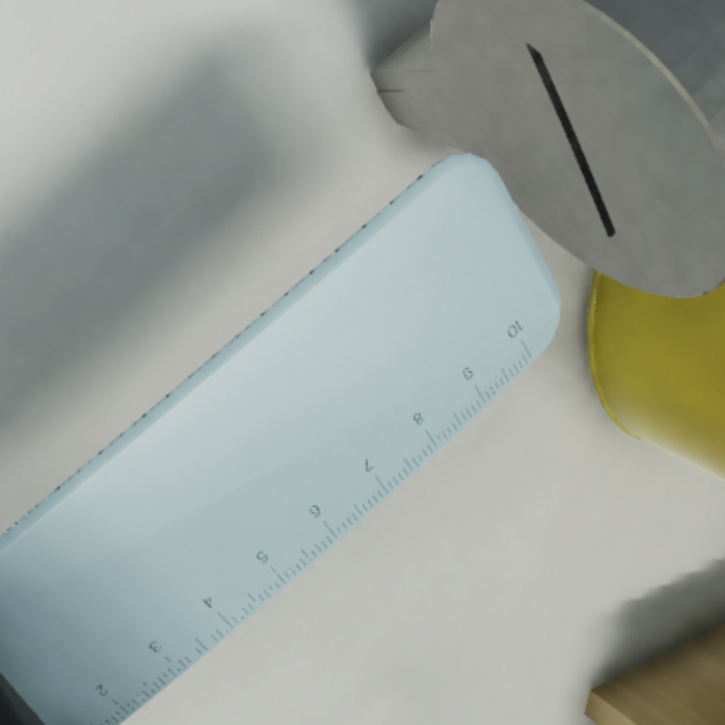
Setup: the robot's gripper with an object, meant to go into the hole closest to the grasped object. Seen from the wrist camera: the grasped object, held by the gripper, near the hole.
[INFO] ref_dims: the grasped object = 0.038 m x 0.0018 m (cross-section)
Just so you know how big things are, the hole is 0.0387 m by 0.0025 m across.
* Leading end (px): (530, 231)
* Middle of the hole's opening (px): (575, 146)
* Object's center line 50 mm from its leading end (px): (275, 462)
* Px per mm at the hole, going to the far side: 3.1
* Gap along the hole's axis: 17.9 mm
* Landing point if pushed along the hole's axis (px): (604, 157)
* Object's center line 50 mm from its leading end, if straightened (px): (283, 466)
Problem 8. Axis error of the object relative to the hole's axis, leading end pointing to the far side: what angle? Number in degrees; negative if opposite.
-4
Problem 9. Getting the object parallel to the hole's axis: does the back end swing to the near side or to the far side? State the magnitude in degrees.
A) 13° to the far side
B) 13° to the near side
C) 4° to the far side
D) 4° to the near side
D
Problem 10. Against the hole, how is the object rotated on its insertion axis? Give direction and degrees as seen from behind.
Anticlockwise 2°
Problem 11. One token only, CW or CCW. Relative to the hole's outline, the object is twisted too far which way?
CCW
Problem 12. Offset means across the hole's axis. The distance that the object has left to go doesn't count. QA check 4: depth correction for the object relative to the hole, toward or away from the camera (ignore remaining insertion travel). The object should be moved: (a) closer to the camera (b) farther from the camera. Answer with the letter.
b
